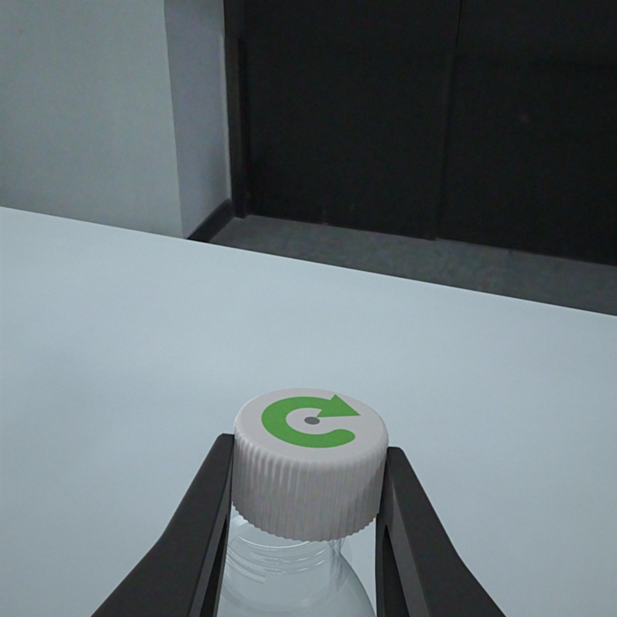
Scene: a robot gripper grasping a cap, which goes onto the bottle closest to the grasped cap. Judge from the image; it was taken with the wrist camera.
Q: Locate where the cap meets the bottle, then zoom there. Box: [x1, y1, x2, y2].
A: [180, 277, 520, 617]
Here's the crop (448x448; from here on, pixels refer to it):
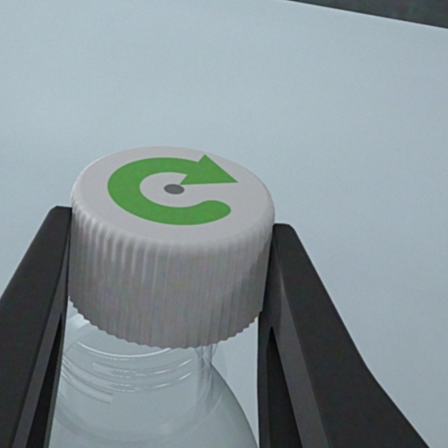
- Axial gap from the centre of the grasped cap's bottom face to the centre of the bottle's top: 4.9 mm
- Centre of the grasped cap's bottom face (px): [165, 283]
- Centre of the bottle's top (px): [130, 295]
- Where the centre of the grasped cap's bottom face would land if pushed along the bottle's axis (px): [164, 306]
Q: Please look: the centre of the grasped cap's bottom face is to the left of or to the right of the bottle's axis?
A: Right
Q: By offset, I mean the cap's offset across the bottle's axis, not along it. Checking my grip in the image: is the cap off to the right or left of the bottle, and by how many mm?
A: Right, 5.5 mm
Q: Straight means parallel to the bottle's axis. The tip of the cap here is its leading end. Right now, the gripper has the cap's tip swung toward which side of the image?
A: Left
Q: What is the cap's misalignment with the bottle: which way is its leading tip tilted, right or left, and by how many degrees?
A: Left, 4 degrees
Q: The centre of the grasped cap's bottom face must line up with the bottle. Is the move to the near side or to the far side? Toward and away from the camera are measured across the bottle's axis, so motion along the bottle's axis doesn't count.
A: Far side
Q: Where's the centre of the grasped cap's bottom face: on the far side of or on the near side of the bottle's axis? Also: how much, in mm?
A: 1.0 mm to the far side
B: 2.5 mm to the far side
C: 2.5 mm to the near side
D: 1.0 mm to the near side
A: C
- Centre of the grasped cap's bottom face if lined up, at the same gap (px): [130, 272]
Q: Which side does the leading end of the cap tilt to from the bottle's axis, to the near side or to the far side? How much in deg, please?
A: 9° to the near side
